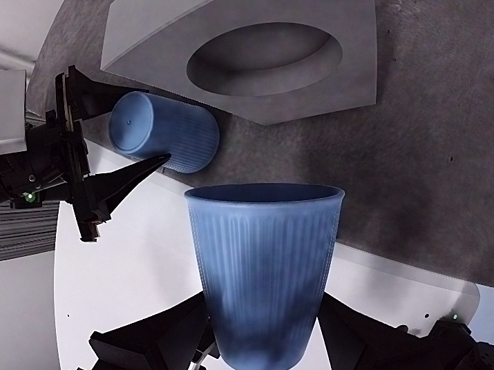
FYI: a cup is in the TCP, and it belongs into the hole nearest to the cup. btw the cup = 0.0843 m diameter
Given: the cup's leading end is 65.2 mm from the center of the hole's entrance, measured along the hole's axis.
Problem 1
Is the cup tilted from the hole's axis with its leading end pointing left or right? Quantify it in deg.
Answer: Right, 6°
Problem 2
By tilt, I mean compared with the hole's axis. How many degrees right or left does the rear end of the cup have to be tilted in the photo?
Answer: 6° right.
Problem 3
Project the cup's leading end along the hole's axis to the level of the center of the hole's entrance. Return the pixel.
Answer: (250, 75)
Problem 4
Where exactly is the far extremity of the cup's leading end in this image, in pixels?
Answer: (266, 182)
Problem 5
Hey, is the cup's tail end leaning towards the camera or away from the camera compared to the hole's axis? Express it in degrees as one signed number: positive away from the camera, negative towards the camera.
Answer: 5
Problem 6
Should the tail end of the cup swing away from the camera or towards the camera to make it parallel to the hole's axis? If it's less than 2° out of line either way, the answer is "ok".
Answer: Towards
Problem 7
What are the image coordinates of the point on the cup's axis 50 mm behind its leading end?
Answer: (264, 275)
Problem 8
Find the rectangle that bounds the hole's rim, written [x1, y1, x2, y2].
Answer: [186, 22, 342, 96]
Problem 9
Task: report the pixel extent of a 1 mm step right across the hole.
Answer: 1.8
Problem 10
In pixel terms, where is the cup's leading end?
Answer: (264, 189)
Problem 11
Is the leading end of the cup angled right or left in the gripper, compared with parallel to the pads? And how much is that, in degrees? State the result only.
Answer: 0°
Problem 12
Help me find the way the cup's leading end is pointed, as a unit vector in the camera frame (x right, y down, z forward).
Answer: [-0.02, -1.00, 0.00]
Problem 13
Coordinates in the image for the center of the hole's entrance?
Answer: (265, 68)
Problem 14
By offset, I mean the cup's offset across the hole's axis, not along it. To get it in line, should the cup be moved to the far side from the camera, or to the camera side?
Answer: To the camera side, 6 mm.
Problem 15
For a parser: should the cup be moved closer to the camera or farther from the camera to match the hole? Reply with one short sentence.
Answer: It should be moved closer to the camera.
